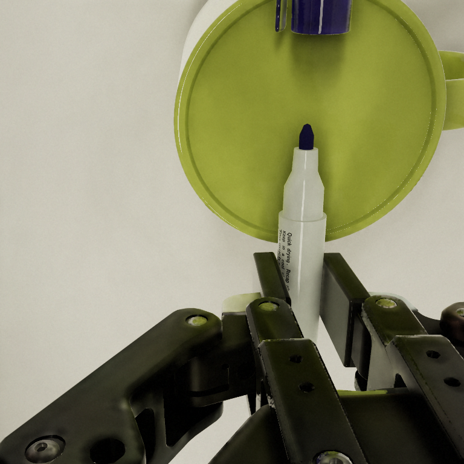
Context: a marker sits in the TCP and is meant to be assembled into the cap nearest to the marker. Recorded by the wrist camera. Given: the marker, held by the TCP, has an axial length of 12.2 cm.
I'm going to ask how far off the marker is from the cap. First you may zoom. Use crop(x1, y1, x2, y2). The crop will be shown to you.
crop(150, 0, 410, 260)
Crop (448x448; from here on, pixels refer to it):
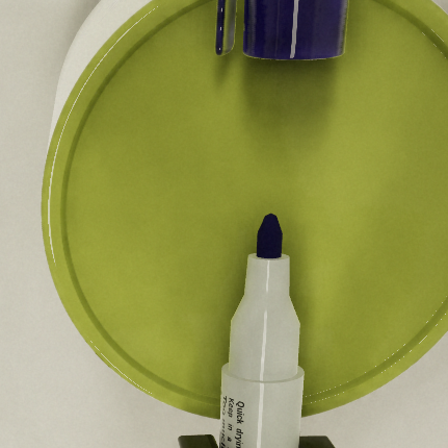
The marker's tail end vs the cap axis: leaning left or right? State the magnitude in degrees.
right, 0.2°
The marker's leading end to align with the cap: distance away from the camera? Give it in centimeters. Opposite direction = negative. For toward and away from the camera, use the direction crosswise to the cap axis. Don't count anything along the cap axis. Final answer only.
-0.39
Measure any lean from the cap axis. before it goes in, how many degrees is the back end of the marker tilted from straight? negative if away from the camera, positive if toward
+8.1°
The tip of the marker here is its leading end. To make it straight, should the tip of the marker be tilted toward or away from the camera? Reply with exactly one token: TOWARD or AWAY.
TOWARD
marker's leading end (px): (270, 213)
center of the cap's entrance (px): (293, 54)
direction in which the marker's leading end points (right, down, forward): [0.00, -0.94, -0.34]
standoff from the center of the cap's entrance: 2.61 cm
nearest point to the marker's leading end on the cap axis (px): (283, 219)
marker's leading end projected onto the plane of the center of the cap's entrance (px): (279, 51)
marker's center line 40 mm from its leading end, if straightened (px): (259, 415)
